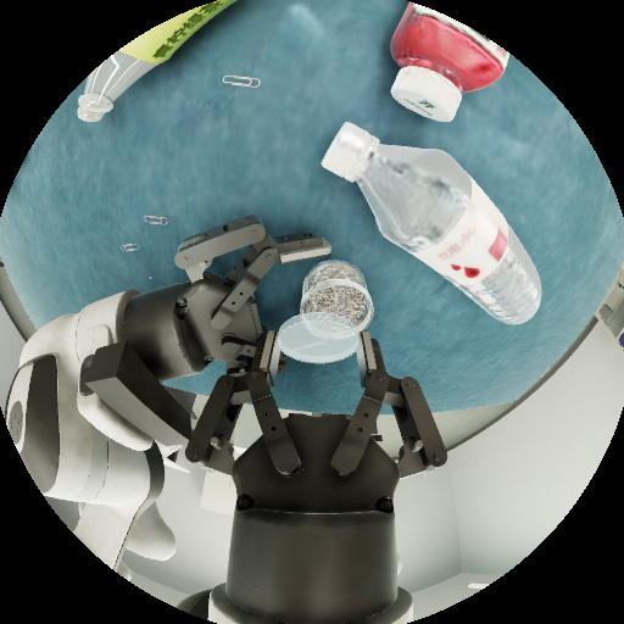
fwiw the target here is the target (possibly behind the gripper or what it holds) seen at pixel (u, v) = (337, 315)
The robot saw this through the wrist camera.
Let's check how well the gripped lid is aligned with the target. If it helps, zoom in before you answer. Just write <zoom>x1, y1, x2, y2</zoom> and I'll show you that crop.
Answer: <zoom>230, 190, 440, 400</zoom>
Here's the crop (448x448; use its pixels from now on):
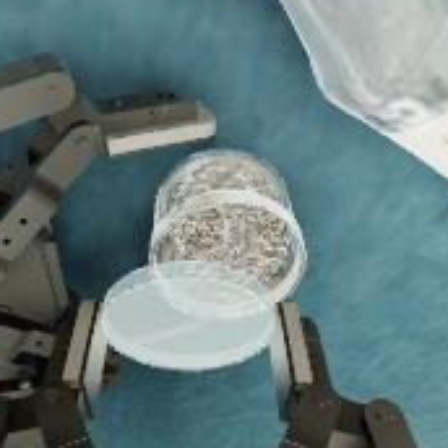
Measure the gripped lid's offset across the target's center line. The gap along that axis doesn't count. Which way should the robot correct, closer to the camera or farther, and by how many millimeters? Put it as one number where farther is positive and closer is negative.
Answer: -10 mm
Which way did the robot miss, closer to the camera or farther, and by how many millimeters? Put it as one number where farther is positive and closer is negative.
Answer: +10 mm
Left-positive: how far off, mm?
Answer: 15 mm
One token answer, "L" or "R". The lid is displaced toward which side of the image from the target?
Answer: L
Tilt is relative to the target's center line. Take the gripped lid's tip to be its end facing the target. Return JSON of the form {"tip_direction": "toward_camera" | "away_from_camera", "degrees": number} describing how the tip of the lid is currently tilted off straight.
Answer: {"tip_direction": "toward_camera", "degrees": 10}
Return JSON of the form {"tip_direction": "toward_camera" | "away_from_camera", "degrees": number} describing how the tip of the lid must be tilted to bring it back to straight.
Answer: {"tip_direction": "away_from_camera", "degrees": 10}
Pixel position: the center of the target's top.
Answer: (227, 268)
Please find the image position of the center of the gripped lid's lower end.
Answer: (188, 314)
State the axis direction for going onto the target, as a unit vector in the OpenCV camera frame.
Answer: [0.02, -0.65, 0.76]
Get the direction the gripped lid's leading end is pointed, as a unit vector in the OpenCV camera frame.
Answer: [0.03, -0.77, 0.64]
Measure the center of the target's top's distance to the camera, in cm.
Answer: 17.4 cm
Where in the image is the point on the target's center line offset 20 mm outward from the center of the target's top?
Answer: (231, 308)
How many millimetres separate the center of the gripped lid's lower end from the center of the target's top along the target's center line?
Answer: 13 mm
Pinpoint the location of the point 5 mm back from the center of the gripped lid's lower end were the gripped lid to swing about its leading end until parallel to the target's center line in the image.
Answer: (188, 325)
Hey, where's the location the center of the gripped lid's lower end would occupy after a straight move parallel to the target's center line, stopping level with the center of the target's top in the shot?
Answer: (188, 290)
